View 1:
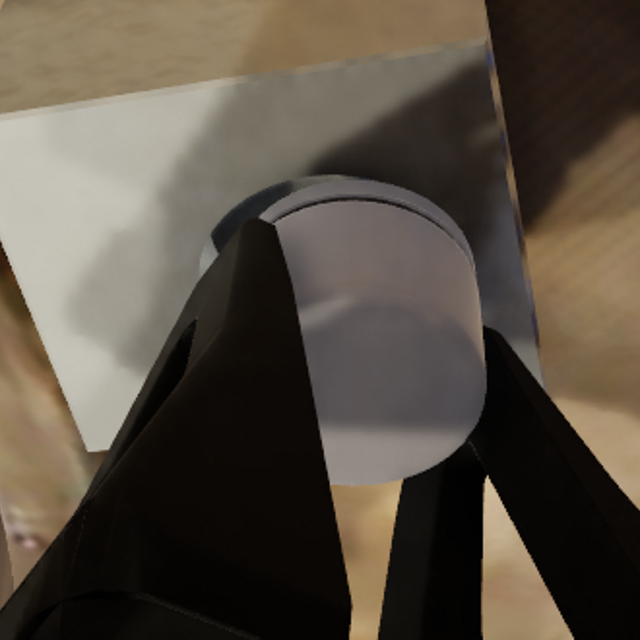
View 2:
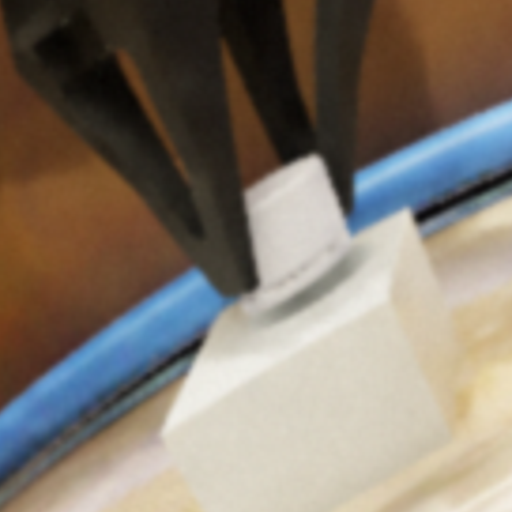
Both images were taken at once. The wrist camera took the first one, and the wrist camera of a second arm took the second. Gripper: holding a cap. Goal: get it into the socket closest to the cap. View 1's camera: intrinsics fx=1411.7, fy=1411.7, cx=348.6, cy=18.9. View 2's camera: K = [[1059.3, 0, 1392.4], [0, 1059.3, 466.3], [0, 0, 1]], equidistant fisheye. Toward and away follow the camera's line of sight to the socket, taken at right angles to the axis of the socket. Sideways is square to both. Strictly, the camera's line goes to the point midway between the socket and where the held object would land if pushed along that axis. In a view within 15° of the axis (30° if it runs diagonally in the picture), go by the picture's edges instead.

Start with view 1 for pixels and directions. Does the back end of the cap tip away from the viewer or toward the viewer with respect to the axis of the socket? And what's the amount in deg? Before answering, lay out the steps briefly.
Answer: If it were straight, the cap would be seen about 41° from end-on
It's seen about 41° from end-on
Its back end leans 41 - 41 = 0°
Answer: 0 degrees
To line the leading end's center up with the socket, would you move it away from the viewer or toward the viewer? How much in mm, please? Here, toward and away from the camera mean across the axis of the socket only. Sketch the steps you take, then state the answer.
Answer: View 1: leading end at (355, 274), socket at (333, 283)
View 2: leading end at (297, 275), socket at (310, 284)
Let g be the gap along the axis, d the offset away from view 1's camera, and s the offset to the right in view 1
s ≈ 2.8 mm
In view 1 it looks -1.1 mm out along the axis: 0.66 g + 0.75 d - 0.01 s = -1.1
In view 2 it looks 3.3 mm out along the axis: 0.98 g - 0.1 d + 0.19 s = 3.3
Solving: g = 2.5 mm, d = -3.6 mm
Answer: Away, 3.6 mm
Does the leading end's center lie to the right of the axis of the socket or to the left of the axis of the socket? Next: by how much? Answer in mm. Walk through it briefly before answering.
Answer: Leading end at (355, 274), socket at (333, 283)
Gap along the axis ≈ 2.4 mm
Pushed straight in, it lands at (355, 262)
Its miss has a component of 21.4 px to the right
Scale that way ≈ 7.69 px/mm
Offset = 21.4 / 7.69 = 2.8 mm
Answer: Right, 2.8 mm
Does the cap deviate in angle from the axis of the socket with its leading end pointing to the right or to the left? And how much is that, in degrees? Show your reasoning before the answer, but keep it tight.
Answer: Leading end at (355, 274)
20 mm back along its center line: (352, 389)
If it were straight, that would be at (354, 390)
The difference has a component of 1.4 px to the left
At about 8.64 px/mm, that's 1.4 / 8.64 = 0.2 mm
Its back end leans asin(0.2 / 20) = 1° that way, so its leading end points to the right
Answer: Right, 1 degree
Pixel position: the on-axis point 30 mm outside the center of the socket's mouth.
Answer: (328, 463)
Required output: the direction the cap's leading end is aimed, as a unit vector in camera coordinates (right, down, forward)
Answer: [0.02, -0.51, 0.86]
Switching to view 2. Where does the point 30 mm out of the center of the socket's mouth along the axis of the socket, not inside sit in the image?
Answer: (263, 159)
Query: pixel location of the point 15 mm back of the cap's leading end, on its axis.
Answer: (273, 215)
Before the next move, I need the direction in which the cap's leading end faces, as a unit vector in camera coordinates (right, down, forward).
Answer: [-0.01, 0.78, 0.63]
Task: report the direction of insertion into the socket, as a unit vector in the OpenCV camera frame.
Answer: [-0.02, 0.79, 0.62]
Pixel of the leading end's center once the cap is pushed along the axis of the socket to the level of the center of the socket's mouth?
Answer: (302, 285)
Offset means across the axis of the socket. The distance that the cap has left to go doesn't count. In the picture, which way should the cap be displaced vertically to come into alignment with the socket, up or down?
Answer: Up
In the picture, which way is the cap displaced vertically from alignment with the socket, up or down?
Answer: Down
